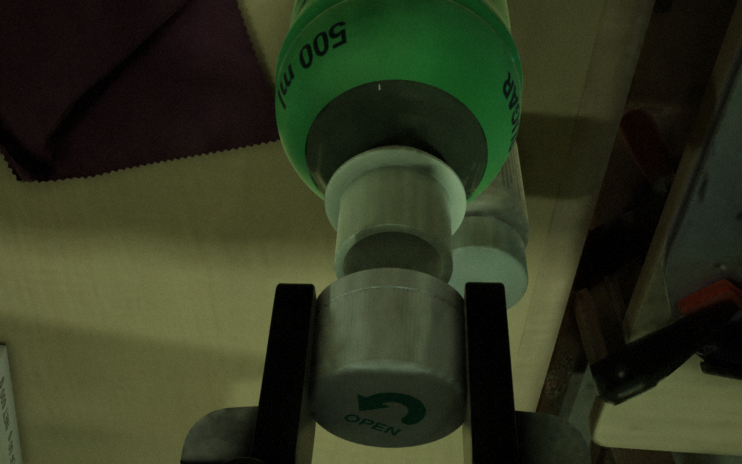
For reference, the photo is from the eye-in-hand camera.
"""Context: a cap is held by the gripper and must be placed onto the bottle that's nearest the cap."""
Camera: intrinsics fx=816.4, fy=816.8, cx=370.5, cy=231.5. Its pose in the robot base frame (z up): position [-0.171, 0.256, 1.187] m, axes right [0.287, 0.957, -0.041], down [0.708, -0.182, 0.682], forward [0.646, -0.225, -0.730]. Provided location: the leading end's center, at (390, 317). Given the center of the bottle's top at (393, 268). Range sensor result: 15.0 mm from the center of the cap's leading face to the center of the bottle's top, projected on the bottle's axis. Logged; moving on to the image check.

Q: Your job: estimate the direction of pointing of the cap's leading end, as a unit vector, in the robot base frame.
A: [-0.07, 0.02, -1.00]

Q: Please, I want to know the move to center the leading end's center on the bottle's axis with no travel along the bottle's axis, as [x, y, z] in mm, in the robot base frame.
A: [1.7, -0.3, 0.0]

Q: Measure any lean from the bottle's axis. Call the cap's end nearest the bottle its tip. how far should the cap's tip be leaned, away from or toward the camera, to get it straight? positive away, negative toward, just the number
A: +4°

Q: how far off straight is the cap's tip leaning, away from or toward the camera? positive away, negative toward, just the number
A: -4°

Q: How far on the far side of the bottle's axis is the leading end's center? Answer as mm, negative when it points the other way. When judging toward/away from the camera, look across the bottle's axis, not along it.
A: -1.7

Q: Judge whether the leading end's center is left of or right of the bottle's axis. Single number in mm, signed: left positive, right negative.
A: 0.2

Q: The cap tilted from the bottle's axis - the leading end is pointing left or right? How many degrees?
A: 0 deg
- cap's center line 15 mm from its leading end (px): (389, 382)
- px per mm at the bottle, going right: 4.7
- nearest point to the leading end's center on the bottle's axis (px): (391, 323)
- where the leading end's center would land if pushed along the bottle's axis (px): (392, 263)
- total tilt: 4 deg
